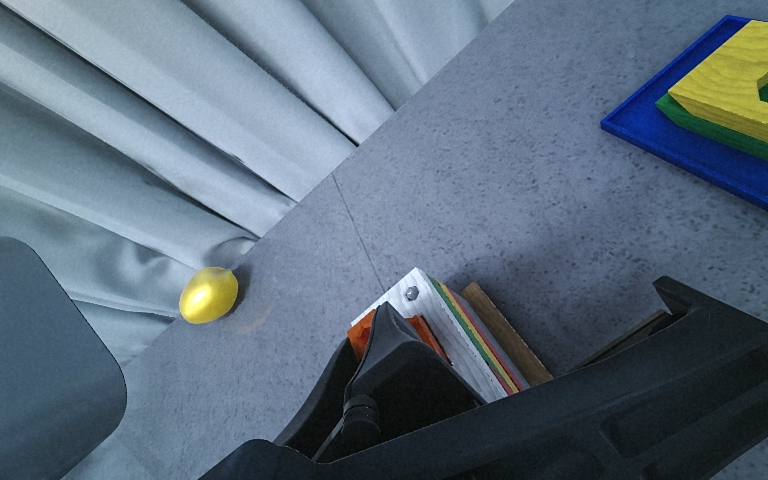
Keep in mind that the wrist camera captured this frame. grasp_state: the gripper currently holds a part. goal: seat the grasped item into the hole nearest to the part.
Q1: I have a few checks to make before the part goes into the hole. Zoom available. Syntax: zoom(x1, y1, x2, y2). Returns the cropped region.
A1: zoom(340, 270, 540, 470)
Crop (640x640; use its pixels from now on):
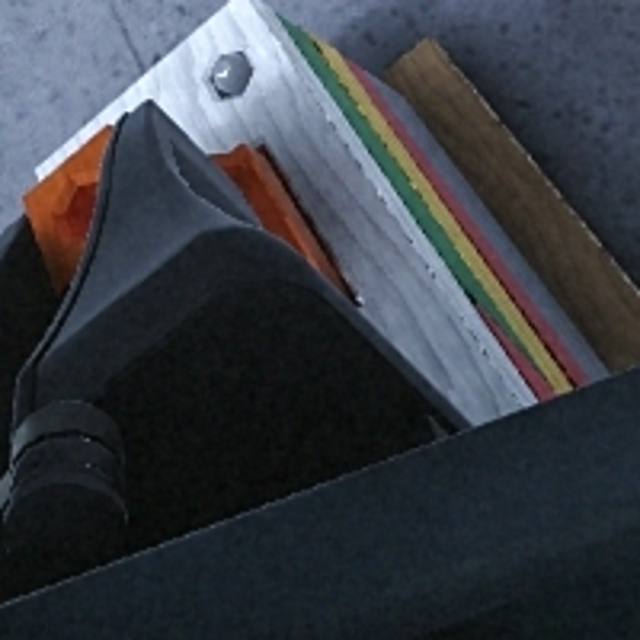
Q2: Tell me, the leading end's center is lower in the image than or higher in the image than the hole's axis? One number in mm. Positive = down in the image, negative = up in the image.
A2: 1.7
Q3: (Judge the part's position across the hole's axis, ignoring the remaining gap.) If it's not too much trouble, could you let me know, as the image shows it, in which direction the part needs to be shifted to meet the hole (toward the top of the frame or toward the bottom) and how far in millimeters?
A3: Toward the top of the frame, 1.7 mm
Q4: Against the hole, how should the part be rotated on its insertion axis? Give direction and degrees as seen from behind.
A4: Clockwise 2°
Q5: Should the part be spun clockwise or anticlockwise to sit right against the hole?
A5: clockwise
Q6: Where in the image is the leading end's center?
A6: [237, 283]
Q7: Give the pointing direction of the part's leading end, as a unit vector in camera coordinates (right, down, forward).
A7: [0.57, 0.50, 0.65]
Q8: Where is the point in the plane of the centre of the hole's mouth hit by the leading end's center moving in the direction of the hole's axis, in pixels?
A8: [251, 287]
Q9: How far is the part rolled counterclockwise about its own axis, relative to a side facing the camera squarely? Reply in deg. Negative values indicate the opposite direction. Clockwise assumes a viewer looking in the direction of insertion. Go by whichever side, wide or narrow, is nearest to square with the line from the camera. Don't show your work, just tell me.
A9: -32
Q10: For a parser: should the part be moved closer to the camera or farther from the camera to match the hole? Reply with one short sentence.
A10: It should be moved farther from the camera.
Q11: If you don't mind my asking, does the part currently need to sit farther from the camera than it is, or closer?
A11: farther
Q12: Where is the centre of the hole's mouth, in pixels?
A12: [235, 271]
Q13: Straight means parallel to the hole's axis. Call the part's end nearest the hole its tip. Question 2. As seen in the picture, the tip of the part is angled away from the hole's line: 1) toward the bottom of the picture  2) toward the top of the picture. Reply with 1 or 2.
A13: 1
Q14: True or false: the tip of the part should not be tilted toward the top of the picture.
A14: False
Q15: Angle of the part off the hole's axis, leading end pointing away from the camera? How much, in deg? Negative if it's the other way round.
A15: -3
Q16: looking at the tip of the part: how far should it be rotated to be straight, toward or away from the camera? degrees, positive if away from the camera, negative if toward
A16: +3°
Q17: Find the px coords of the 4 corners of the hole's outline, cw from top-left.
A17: [128, 246], [261, 137], [360, 301], [206, 418]
